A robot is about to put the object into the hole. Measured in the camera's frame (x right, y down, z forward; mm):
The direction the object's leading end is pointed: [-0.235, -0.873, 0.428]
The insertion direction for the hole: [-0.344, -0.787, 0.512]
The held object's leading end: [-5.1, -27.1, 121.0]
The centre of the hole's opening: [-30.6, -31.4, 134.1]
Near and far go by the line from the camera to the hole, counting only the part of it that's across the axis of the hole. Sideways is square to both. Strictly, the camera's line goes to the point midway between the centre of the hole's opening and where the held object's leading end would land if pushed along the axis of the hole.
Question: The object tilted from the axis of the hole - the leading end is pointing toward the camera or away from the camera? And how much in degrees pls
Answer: 6 deg toward

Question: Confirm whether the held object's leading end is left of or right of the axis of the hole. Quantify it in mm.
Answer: 21 mm right

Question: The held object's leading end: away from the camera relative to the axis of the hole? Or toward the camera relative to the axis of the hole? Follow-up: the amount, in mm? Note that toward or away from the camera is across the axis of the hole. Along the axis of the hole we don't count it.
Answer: 5 mm toward

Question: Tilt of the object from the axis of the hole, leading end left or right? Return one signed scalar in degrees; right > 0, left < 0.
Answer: 7
